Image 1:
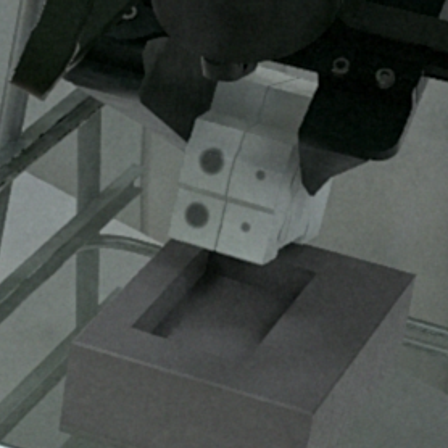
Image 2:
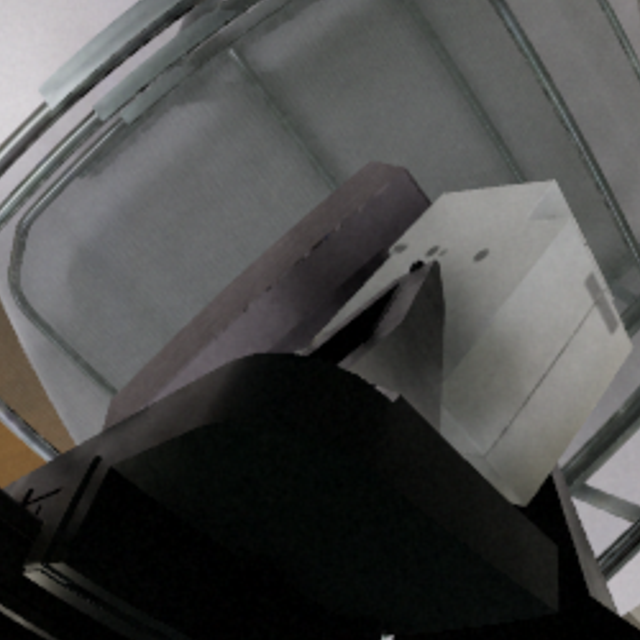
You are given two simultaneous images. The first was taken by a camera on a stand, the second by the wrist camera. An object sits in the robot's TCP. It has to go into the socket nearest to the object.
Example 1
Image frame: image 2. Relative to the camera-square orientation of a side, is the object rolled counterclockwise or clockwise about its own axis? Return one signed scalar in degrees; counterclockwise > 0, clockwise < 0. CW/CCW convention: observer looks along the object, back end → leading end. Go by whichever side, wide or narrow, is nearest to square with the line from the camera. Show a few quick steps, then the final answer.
Across its leading end, its midline runs from (297, 444) to (476, 241)
Square to the camera, that would run from (344, 467) to (439, 208)
So it's rolled about 24° clockwise
Answer: -24
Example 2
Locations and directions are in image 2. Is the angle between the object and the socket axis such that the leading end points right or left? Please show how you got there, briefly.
Leading end at (391, 337)
50 mm back along its center line: (532, 388)
If it were straight, that would be at (486, 439)
The difference has a component of 49.9 px right
At about 5.29 px/mm, that's 49.9 / 5.29 = 9.4 mm
Its back end leans asin(9.4 / 50) = 11° that way, so its leading end points left
Answer: left
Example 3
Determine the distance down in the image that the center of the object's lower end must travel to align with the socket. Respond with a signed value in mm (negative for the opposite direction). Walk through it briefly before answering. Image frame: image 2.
Leading end at (391, 337), socket at (319, 395)
Gap along the axis ≈ 10.8 mm
Pushed straight in, it lands at (378, 323)
Its miss has a component of 61.9 px up in the image
Scale that way ≈ 3.51 px/mm
Offset = 61.9 / 3.51 = 17.6 mm
Answer: 17.6
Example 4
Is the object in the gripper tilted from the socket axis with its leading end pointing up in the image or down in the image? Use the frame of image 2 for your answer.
down
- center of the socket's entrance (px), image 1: (226, 299)
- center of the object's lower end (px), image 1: (244, 236)
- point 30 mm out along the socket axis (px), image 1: (240, 213)
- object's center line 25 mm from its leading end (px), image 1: (262, 161)
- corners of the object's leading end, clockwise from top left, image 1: (164, 239), (227, 208), (319, 234), (263, 266)
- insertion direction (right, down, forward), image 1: [-0.09, 0.85, 0.52]
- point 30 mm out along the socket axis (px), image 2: (348, 454)
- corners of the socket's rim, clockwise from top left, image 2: (170, 442), (383, 247), (463, 346), (269, 518)
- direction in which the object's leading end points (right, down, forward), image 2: [-0.57, -0.12, 0.81]
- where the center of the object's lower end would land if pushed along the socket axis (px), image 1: (239, 266)
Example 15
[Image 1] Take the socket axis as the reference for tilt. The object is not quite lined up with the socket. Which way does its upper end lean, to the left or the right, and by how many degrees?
To the right, 3°
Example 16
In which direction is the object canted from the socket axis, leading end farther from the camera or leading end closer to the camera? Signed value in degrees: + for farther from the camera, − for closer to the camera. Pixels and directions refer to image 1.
-13
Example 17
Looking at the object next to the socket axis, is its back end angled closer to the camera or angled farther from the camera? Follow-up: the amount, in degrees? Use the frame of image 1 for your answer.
13° farther
